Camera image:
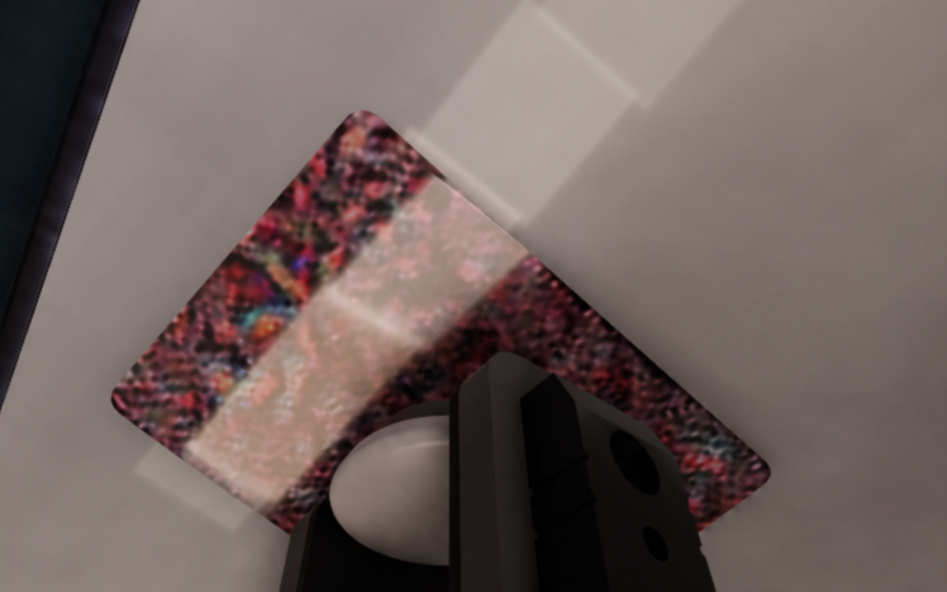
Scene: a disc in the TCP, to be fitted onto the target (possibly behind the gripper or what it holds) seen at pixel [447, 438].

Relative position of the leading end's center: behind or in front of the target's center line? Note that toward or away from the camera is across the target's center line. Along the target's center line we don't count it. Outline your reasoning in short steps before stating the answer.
Leading end at [448, 447], target at [447, 438]
Gap along the axis ≈ 8.8 mm
Pushed straight on, it lands at [449, 414]
Its miss has a component of 23.9 px toward the viewer
Scale that way ≈ 6.09 px/mm
Offset = 23.9 / 6.09 = 3.9 mm
Answer: in front
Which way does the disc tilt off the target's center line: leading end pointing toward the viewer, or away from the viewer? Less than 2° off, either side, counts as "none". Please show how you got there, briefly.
Leading end at [448, 447]
10 mm back along its center line: [446, 516]
If it were straight, that would be at [446, 493]
The difference has a component of 26.7 px away from the viewer
At about 7.12 px/mm, that's 26.7 / 7.12 = 3.8 mm
Its back end leans asin(3.8 / 10) = 22° that way, so its leading end points toward the viewer
Answer: toward
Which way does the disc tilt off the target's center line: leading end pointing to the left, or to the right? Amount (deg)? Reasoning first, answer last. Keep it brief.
Leading end at [448, 447]
10 mm back along its center line: [446, 516]
If it were straight, that would be at [446, 493]
The difference has a component of 1.3 px to the right
At about 8.41 px/mm, that's 1.3 / 8.41 = 0.2 mm
Its back end leans asin(0.2 / 10) = 1° that way, so its leading end points to the left
Answer: left, 1°
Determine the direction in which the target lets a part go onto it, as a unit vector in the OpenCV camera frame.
[0.00, -0.32, 0.95]
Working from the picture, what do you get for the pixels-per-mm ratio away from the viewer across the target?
6.0
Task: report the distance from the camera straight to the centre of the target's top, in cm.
10.0 cm
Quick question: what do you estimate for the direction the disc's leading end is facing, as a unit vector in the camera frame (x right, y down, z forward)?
[0.00, -0.65, 0.76]
